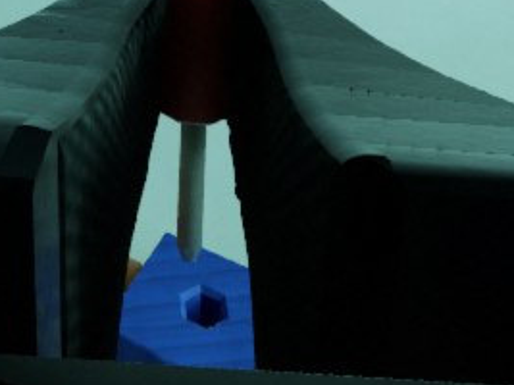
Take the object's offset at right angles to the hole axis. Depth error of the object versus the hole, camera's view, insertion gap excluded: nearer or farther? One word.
farther

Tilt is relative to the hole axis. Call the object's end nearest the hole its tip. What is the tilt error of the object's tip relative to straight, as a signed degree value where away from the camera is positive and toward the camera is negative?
-9°

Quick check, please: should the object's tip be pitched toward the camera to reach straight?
No

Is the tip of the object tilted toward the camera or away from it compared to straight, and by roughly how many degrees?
Toward the camera, 9°

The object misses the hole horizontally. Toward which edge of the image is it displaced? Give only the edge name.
left

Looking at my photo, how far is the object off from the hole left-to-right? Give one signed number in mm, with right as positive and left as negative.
-2.8 mm
